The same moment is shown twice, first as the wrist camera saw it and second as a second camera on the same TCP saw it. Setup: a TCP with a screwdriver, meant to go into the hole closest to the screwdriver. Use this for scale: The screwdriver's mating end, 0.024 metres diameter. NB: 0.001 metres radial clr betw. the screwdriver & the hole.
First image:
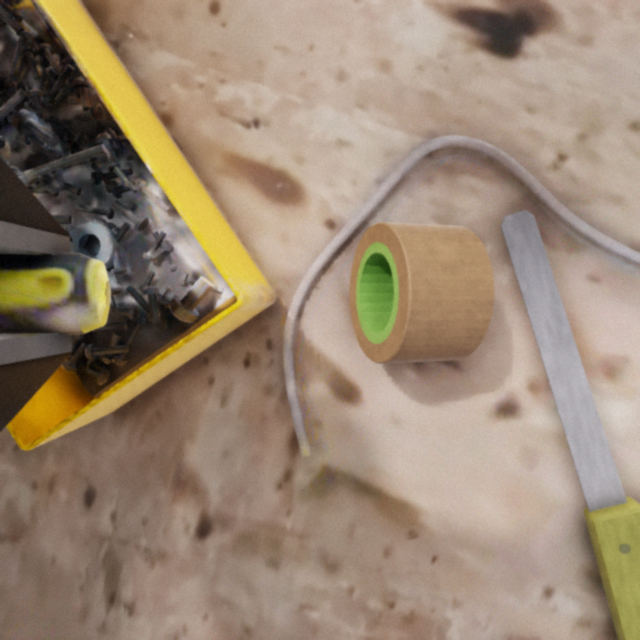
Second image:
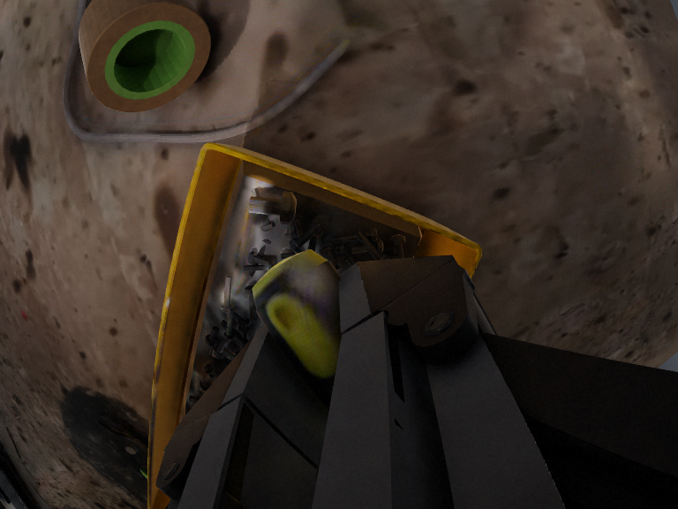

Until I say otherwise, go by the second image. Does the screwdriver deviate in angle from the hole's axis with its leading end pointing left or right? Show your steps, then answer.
Leading end at [278, 265]
20 mm back along its center line: [321, 327]
If it were straight, that would be at [319, 329]
The difference has a component of 2.8 px right
At about 3.85 px/mm, that's 2.8 / 3.85 = 0.7 mm
Its rear end leans asin(0.7 / 20) = 2° that way, so its leading end points left
=> Left
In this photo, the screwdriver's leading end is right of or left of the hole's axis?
Right
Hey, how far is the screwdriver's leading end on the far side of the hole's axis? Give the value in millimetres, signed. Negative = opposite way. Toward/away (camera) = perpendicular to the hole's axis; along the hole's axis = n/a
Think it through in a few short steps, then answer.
The second image: leading end at [278, 265], hole at [150, 62]
The first image: leading end at [108, 293], hole at [375, 293]
Let g be the gap along the axis, d the offset away from the second image's camera, and s the offset to the right in the second image
s ≈ 4.0 mm
In the second image it looks 58.5 mm out along the axis: 0.6 g + 0.8 d - 0.02 s = 58.5
In the first image it looks 78.7 mm out along the axis: 0.91 g + 0.4 d + 0.12 s = 78.7
Solving: g = 80.2 mm, d = 13.1 mm
=> 13.1
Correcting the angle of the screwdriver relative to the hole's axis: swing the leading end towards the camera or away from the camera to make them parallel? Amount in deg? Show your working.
If it were straight, the screwdriver would be seen about 76° from end-on
It's seen about 82° from end-on
Its rear end leans 82 - 76 = 6° away from the camera, so its leading end points towards the camera
=> Away, 6°
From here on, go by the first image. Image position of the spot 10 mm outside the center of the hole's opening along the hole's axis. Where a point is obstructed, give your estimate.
[346, 293]
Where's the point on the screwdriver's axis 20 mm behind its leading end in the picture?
[34, 294]
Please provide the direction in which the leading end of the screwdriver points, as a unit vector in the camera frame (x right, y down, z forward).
[0.98, -0.01, 0.20]
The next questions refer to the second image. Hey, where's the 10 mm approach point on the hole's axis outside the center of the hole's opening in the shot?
[158, 77]
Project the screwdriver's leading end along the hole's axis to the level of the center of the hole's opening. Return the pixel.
[173, 80]
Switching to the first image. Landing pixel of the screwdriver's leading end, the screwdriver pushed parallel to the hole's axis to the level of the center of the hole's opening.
[358, 293]
